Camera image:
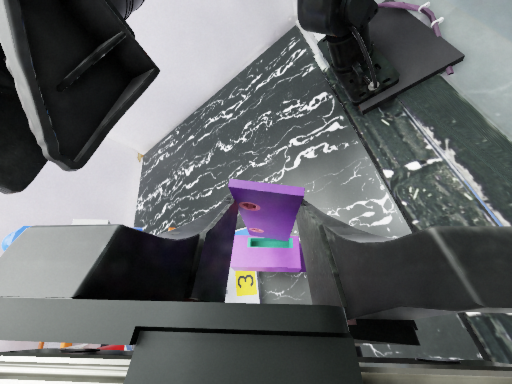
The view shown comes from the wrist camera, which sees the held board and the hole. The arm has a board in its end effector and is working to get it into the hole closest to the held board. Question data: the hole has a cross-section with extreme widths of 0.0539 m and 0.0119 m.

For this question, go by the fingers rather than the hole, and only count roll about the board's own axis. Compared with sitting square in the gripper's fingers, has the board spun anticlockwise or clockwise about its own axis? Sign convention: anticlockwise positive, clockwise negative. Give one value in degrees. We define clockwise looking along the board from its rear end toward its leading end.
-9.3

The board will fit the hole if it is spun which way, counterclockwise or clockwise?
counterclockwise

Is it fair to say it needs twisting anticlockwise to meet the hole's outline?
Yes

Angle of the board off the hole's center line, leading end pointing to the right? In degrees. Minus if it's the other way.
0.0

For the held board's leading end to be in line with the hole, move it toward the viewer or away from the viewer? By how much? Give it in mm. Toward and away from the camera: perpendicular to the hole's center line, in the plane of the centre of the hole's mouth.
0.1 mm toward

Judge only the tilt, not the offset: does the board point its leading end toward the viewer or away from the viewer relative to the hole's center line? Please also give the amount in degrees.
5.7 deg away

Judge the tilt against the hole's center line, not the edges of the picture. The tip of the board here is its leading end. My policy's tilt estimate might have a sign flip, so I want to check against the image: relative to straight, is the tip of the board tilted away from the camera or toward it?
The tip is tilted away from the camera.
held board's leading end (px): (268, 235)
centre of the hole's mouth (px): (269, 242)
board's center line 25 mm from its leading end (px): (268, 230)
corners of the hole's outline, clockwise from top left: (250, 238), (289, 238), (290, 247), (250, 246)
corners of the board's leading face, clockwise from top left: (250, 230), (288, 236), (288, 241), (249, 235)
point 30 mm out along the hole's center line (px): (269, 235)

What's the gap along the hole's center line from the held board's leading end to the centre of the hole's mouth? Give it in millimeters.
Hard to tell from this far: about 7 to 35 mm. A closer look would settle it.
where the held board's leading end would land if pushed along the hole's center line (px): (269, 242)
